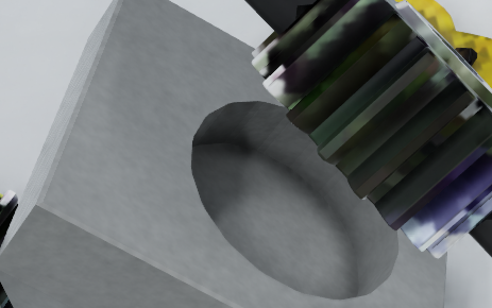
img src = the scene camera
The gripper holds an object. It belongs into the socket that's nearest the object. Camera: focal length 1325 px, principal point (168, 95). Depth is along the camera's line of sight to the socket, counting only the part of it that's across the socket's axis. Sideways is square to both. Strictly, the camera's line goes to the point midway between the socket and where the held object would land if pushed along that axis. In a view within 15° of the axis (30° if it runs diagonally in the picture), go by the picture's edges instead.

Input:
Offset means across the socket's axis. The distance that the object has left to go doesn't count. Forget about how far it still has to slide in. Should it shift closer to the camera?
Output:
No
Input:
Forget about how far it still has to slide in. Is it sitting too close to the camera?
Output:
Yes
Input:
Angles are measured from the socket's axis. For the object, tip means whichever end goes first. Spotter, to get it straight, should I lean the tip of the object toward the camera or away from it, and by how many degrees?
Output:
Away from the camera, 28°
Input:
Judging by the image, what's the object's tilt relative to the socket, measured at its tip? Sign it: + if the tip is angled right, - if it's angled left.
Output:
-5°
